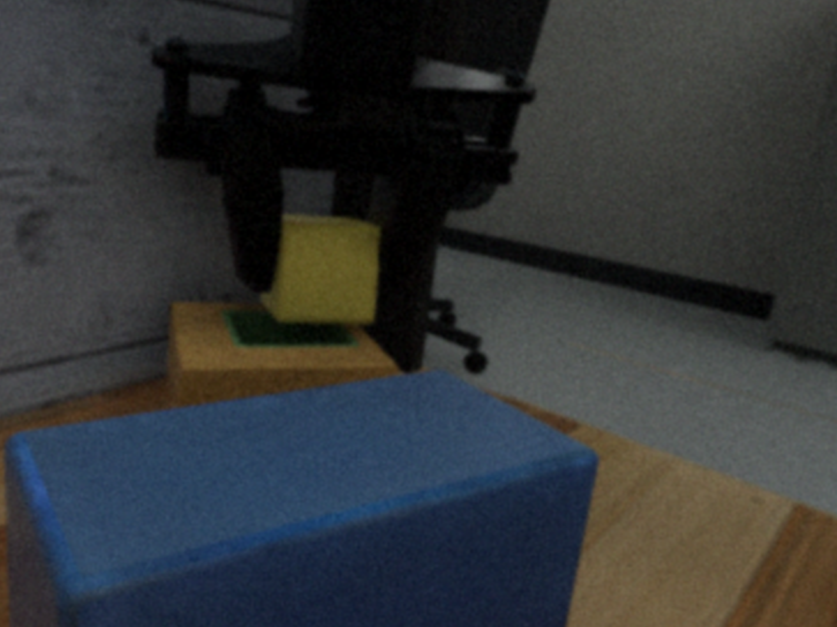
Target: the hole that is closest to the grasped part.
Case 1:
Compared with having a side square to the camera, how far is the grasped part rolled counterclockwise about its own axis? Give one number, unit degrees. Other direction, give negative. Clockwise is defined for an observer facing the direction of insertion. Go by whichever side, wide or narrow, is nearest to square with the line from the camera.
15

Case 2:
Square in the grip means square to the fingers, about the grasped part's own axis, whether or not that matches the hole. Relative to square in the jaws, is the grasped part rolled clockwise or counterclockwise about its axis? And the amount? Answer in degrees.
counterclockwise, 6°

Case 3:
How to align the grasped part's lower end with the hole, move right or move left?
left

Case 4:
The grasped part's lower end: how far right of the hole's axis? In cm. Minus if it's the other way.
0.82

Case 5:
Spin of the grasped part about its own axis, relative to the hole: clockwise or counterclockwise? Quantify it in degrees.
clockwise, 1°

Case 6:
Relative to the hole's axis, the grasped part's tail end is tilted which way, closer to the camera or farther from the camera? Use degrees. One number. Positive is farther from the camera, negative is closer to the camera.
5

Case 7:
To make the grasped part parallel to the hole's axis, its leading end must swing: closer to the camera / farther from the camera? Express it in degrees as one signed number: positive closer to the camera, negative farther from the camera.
-5

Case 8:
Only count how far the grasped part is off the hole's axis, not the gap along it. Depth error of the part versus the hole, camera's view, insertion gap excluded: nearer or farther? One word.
farther

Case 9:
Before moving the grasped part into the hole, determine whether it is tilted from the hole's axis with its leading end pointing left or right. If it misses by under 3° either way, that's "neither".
neither
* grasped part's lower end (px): x=314, y=314
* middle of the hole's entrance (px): x=287, y=327
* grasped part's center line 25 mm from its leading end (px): x=321, y=235
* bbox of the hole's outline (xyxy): [226, 311, 353, 345]
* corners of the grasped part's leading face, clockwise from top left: x=260, y=303, x=347, y=305, x=374, y=325, x=276, y=323
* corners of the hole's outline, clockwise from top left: x=226, y=311, x=325, y=312, x=353, y=344, x=241, y=345
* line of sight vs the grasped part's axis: 78°
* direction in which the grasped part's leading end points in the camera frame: [-0.08, 0.98, 0.17]
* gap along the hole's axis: 0.15 cm
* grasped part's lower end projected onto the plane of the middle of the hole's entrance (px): x=314, y=318
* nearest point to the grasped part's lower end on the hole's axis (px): x=287, y=322
